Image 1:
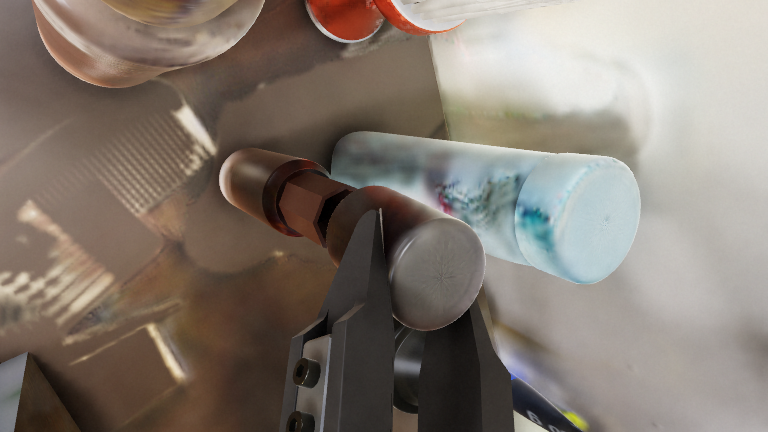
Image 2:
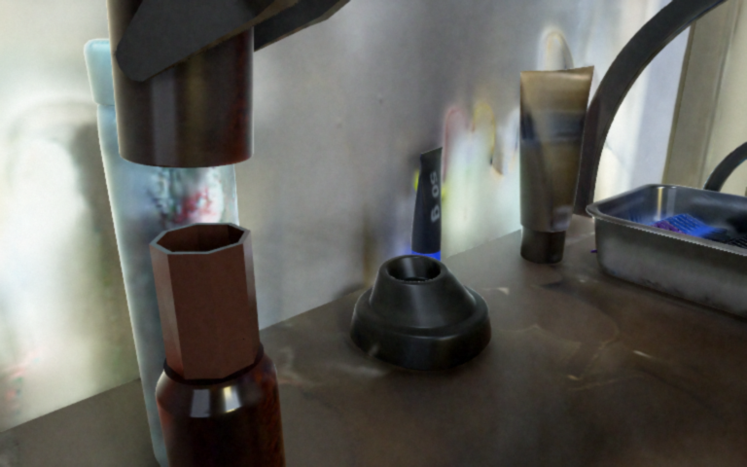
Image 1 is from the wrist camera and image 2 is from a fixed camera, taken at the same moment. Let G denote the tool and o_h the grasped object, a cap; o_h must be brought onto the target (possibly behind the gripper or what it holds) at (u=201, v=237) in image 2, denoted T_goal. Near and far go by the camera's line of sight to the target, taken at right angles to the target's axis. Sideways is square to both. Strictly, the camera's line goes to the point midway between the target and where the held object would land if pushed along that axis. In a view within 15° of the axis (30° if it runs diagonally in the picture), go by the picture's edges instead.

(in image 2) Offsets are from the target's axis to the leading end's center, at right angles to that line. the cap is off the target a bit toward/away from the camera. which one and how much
toward, 2 mm
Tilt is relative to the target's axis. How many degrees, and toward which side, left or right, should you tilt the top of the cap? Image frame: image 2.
3 degrees, left
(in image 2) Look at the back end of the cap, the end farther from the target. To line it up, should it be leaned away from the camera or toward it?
Away
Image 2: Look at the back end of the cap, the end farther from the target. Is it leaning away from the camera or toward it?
Toward it
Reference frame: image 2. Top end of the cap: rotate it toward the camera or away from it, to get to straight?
Away
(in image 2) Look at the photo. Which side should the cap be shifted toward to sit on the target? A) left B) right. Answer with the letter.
B
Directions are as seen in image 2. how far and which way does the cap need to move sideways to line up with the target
1 mm right
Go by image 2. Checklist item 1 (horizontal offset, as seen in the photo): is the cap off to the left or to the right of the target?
Left
